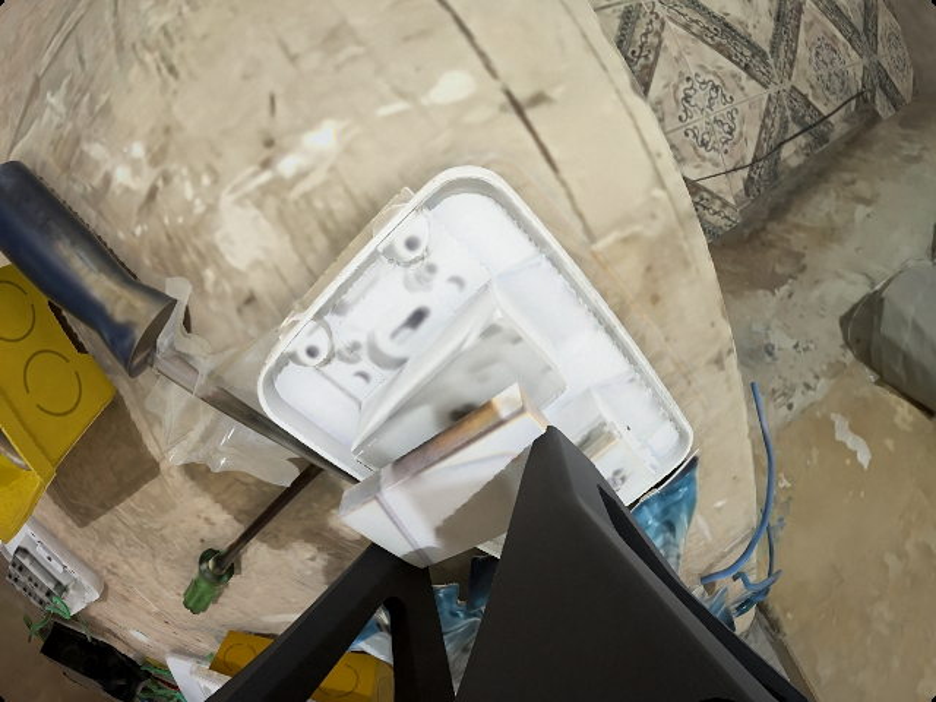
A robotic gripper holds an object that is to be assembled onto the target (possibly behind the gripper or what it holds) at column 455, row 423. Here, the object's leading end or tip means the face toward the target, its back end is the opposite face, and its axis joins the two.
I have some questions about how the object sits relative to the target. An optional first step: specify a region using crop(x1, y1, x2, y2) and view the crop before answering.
crop(280, 230, 650, 600)
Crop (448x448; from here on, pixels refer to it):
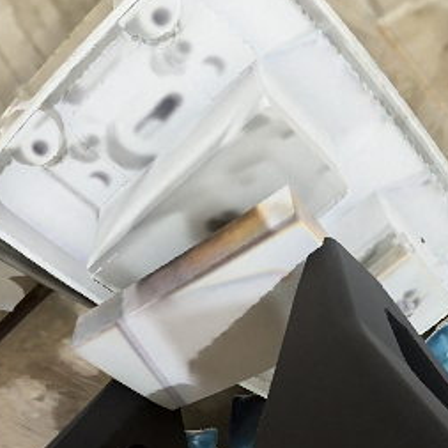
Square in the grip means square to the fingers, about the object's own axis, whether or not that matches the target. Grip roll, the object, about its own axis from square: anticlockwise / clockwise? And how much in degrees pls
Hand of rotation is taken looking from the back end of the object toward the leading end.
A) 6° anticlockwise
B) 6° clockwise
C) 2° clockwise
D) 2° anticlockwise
B
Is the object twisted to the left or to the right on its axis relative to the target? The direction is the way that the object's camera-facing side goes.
Right
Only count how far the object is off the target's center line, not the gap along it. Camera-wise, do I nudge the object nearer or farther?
nearer
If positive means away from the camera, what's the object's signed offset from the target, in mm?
+9.7 mm
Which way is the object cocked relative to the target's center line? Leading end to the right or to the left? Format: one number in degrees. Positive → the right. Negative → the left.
6
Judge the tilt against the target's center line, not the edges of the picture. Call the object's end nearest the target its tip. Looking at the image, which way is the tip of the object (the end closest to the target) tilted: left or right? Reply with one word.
right
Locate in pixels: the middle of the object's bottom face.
(221, 309)
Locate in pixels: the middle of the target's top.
(213, 234)
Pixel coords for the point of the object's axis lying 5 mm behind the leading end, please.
(221, 330)
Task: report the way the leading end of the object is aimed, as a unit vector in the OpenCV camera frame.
[-0.01, -0.44, 0.90]
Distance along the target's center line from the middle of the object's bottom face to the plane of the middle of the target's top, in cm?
0.90 cm
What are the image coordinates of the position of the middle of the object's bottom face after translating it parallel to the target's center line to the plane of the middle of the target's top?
(216, 276)
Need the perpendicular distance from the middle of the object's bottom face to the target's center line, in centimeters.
0.97 cm
